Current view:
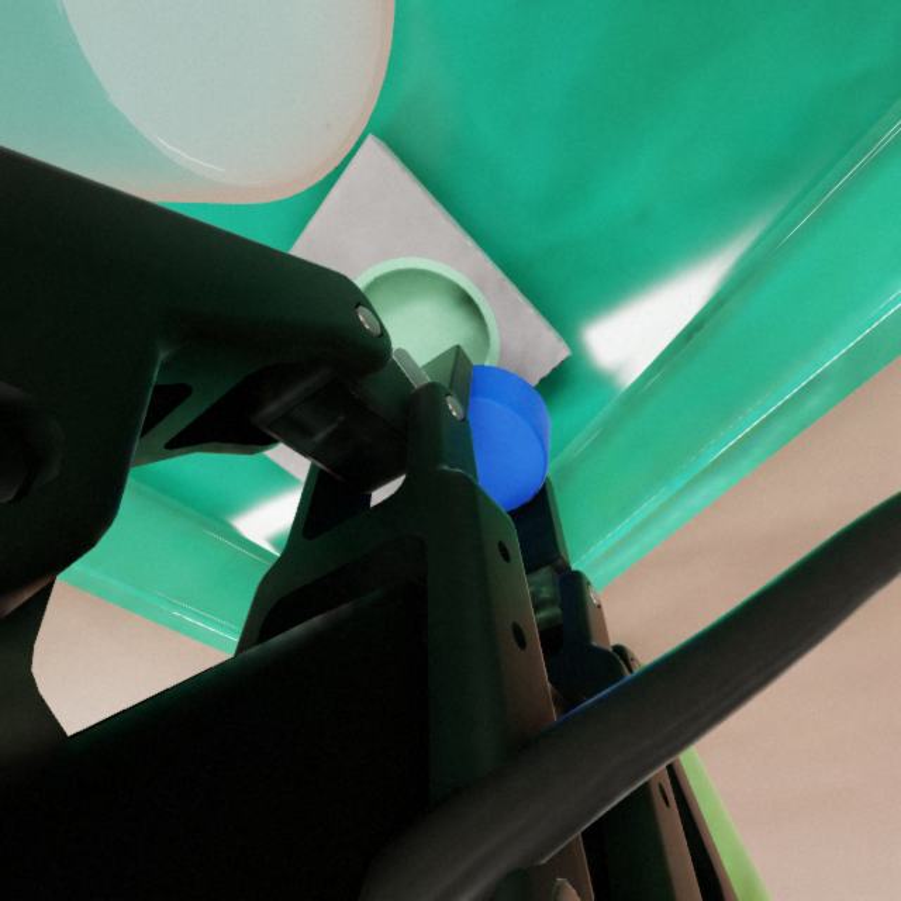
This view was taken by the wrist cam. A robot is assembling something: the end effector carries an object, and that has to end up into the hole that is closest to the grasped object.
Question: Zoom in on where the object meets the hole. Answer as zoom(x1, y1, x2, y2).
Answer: zoom(340, 210, 750, 620)
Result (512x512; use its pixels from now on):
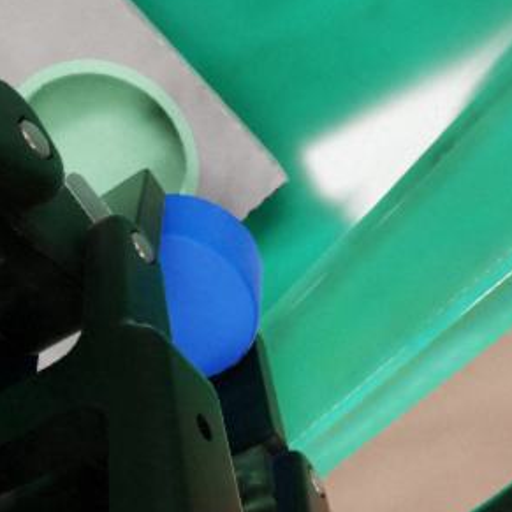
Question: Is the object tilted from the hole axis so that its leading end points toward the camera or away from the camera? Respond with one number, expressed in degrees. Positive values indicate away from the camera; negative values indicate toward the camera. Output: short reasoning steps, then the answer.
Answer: If it were straight, the object would be seen about 26° from end-on
It's seen about 33° from end-on
Its back end leans 33 - 26 = 7° away from the camera, so its leading end points toward the camera
Answer: -7
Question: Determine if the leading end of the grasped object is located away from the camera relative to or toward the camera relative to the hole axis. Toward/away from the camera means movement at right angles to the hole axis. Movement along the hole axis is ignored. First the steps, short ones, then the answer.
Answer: Leading end at (177, 271), hole at (92, 173)
Gap along the axis ≈ 5.1 mm
Pushed straight in, it lands at (177, 262)
Its miss has a component of 68.0 px away from the camera
Scale that way ≈ 4.14 px/mm
Offset = 68.0 / 4.14 = 16.4 mm
Answer: Away
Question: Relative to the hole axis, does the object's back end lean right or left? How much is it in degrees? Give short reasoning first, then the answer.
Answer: Leading end at (177, 271)
10 mm back along its center line: (169, 296)
If it were straight, that would be at (176, 292)
The difference has a component of 5.8 px left
At about 4.69 px/mm, that's 5.8 / 4.69 = 1.2 mm
Its back end leans asin(1.2 / 10) = 7° that way, so its leading end points right
Answer: 7° left
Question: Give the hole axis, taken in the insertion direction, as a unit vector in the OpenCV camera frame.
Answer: [0.08, -0.49, 0.87]
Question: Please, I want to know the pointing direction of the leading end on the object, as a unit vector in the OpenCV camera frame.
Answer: [0.22, -0.56, 0.80]
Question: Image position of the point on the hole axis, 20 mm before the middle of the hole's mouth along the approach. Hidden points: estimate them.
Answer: (77, 203)
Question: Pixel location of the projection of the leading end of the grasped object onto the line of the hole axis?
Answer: (89, 180)
